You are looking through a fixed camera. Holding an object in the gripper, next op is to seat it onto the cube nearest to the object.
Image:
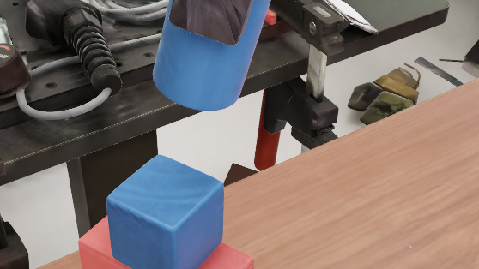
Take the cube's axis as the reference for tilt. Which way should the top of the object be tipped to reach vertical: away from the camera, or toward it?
away
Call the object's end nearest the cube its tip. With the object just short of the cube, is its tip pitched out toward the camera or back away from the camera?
Back away from the camera
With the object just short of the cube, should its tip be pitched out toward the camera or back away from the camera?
Out toward the camera
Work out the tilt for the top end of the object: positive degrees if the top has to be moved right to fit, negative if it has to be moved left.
-12°
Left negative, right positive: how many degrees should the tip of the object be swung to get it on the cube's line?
12°
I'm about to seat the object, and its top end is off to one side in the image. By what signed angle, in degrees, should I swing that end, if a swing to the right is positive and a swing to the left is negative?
-12°
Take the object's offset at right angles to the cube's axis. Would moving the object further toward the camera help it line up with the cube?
Yes
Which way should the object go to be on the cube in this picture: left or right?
left
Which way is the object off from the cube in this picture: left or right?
right
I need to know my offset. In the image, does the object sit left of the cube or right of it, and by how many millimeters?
Right of it, 11.4 mm
